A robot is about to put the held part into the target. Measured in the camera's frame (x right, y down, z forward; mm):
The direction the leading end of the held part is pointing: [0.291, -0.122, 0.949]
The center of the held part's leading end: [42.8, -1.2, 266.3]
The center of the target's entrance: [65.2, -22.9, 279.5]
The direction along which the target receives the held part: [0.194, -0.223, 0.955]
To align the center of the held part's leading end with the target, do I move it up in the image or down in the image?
up

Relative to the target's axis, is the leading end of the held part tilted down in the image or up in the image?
down

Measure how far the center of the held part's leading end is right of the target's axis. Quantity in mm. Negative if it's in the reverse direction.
-19

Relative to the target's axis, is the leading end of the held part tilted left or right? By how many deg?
6° right
